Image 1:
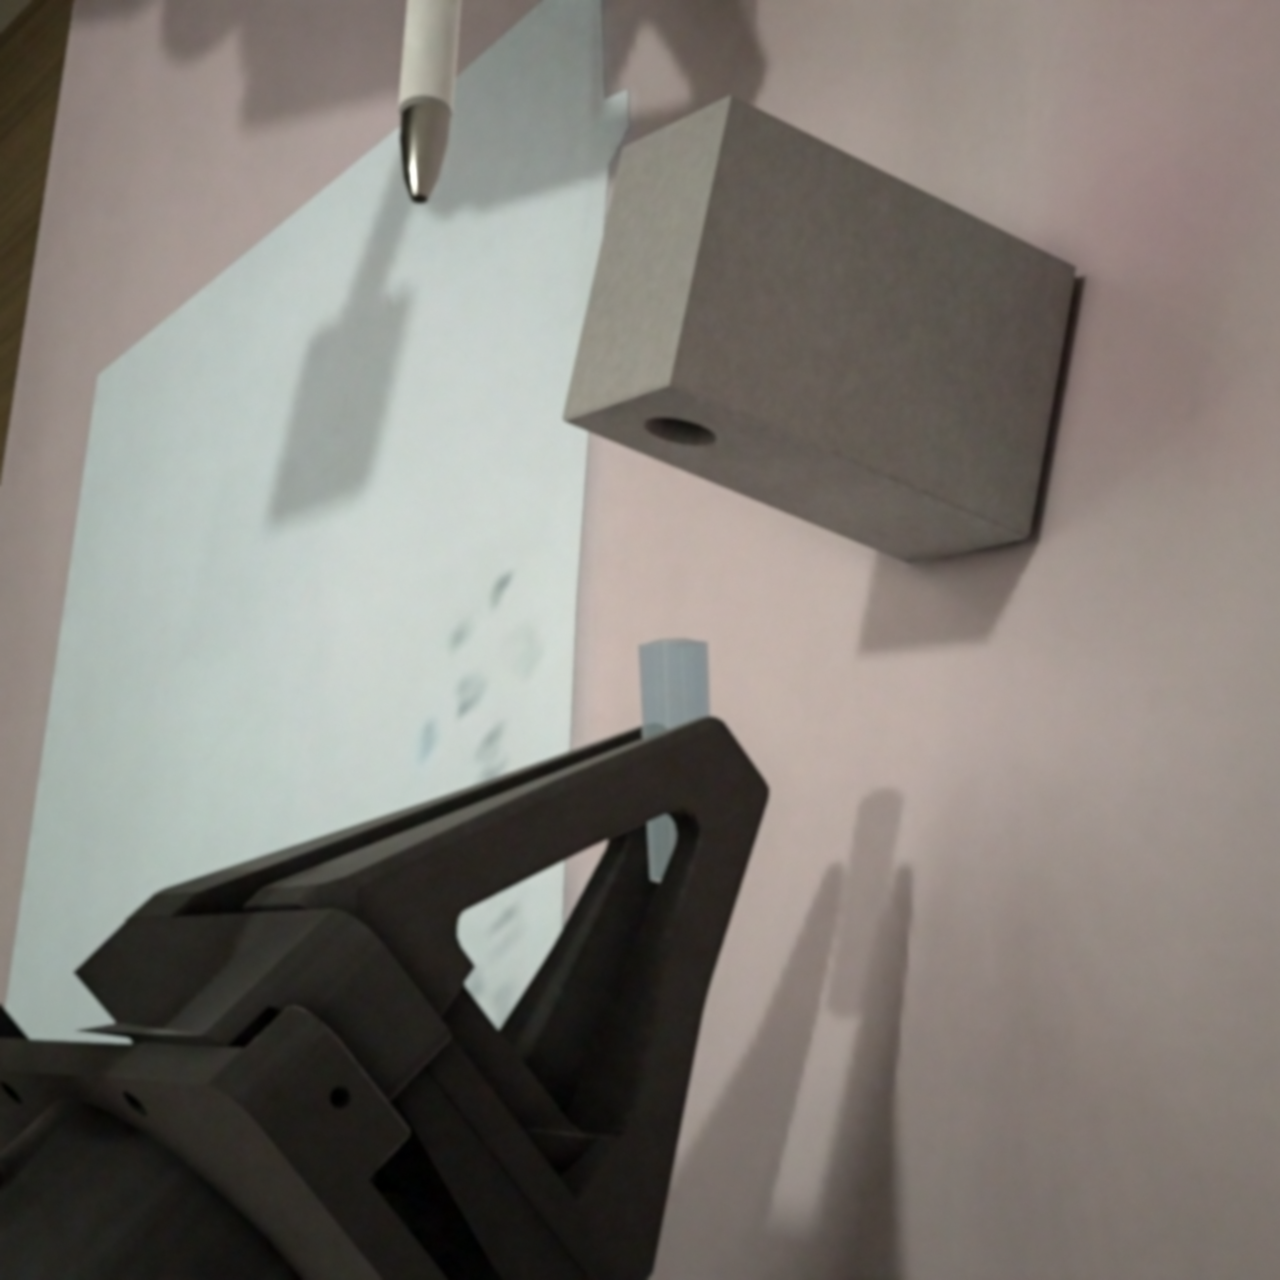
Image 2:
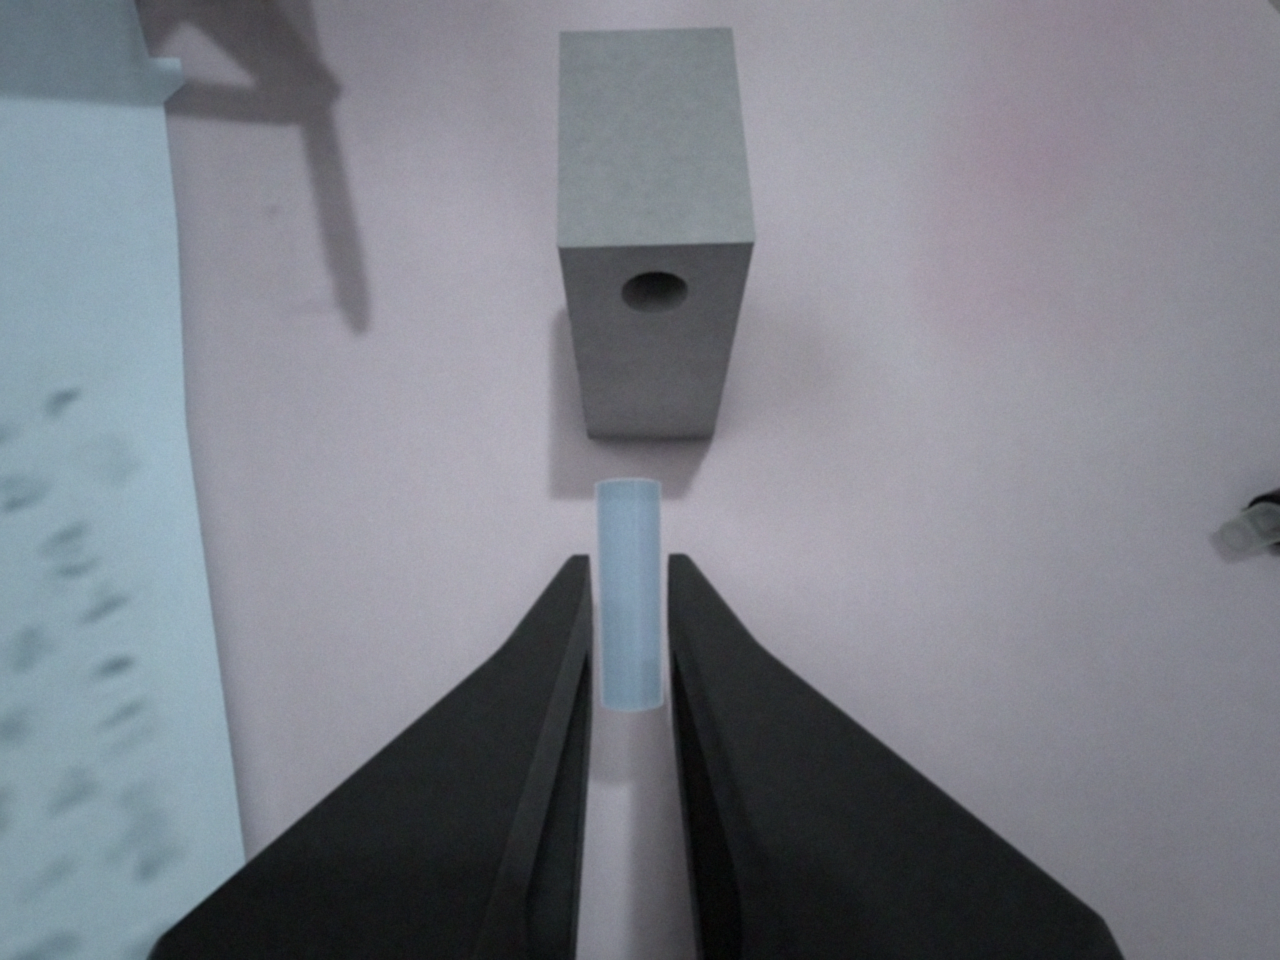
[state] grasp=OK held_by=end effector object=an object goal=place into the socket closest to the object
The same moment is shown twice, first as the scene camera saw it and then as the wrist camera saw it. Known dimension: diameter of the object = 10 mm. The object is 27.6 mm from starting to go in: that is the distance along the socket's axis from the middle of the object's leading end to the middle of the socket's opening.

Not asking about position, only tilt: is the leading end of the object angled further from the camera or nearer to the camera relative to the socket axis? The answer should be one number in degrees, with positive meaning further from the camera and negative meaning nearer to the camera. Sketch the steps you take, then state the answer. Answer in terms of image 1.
If it were straight, the object would be seen about 75° from end-on
It's seen about 85° from end-on
Its rear end leans 85 - 75 = 10° further from the camera, so its leading end points nearer to the camera
Answer: -10

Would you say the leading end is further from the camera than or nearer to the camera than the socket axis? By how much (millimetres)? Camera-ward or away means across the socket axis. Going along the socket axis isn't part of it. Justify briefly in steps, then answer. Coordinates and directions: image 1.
Image 1: leading end at (673, 640), socket at (680, 431)
Image 2: leading end at (627, 479), socket at (654, 293)
Let g be the gap along the axis, d the offset away from image 1's camera, and s the offset to the right in image 1
s ≈ 5.1 mm
In image 1 it looks 29.0 mm out along the axis: 0.94 g + 0.33 d = 29.0
In image 2 it looks -5.5 mm across the axis (right is positive): -0.88 d + 0.47 s = -5.5
Solving: g = 27.7 mm, d = 9.0 mm
Answer: further, 9.0 mm

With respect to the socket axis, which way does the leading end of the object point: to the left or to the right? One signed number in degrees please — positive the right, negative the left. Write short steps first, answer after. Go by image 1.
Leading end at (673, 640)
10 mm back along its center line: (676, 711)
If it were straight, that would be at (658, 707)
The difference has a component of 17.6 px to the right
At about 7.11 px/mm, that's 17.6 / 7.11 = 2.5 mm
Its rear end leans asin(2.5 / 10) = 14° that way, so its leading end points to the left
Answer: -14
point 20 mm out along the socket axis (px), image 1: (651, 565)
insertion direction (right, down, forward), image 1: [0.20, -0.95, 0.26]
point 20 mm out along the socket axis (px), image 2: (660, 407)
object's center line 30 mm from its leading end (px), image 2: (631, 679)
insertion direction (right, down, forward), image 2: [-0.03, -0.93, 0.37]
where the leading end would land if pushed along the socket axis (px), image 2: (623, 326)
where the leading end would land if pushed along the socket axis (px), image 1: (710, 458)
